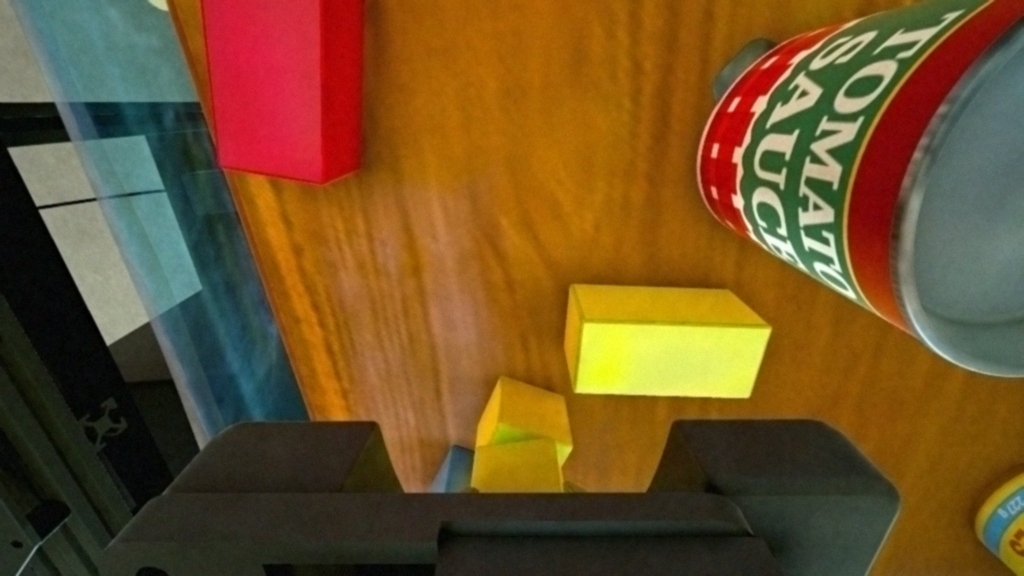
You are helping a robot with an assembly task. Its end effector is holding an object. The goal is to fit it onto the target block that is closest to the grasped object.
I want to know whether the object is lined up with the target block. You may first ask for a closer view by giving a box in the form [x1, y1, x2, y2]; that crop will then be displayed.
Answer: [420, 340, 620, 540]
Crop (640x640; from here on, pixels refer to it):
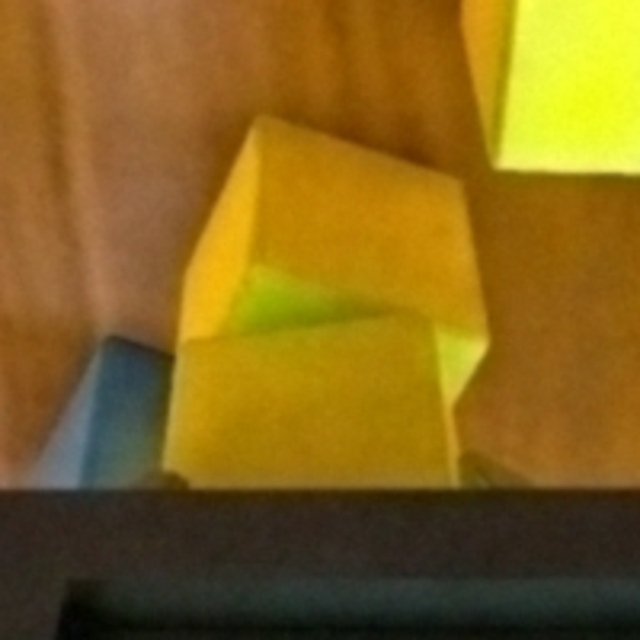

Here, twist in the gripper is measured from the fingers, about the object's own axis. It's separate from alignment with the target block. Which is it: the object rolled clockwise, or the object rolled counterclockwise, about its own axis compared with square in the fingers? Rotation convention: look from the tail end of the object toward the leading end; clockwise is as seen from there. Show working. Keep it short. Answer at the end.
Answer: Across its leading end, its midline runs from [204, 434] to [452, 405]
Square in the fingers, that would run from [202, 420] to [453, 419]
So it's rolled about 9° counterclockwise
So: counterclockwise

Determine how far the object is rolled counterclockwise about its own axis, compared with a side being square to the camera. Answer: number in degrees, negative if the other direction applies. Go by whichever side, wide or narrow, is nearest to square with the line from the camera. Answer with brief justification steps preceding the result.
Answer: Across its leading end, its midline runs from [204, 434] to [452, 405]
Square to the camera, that would run from [202, 420] to [453, 420]
So it's rolled about 9° counterclockwise
So: 9

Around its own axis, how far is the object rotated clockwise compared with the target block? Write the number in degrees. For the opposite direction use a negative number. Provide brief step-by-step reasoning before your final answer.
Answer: Across its leading end, its midline runs from [204, 434] to [452, 405]
Matched to the target block, that would run from [209, 384] to [442, 454]
So it's rolled about 31° counterclockwise
So: -31

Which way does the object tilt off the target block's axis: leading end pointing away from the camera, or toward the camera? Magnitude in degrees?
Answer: toward, 1°

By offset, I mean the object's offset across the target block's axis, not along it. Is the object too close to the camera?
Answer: No.

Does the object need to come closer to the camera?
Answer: Yes.

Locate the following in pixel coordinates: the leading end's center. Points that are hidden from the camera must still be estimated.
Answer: [327, 420]

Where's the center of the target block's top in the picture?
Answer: [325, 395]

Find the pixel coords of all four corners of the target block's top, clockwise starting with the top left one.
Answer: [250, 264], [496, 341], [393, 514], [161, 448]

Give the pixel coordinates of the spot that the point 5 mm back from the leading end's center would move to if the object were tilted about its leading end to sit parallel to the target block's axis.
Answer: [328, 455]

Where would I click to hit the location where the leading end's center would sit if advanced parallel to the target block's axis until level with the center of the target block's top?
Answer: [327, 412]
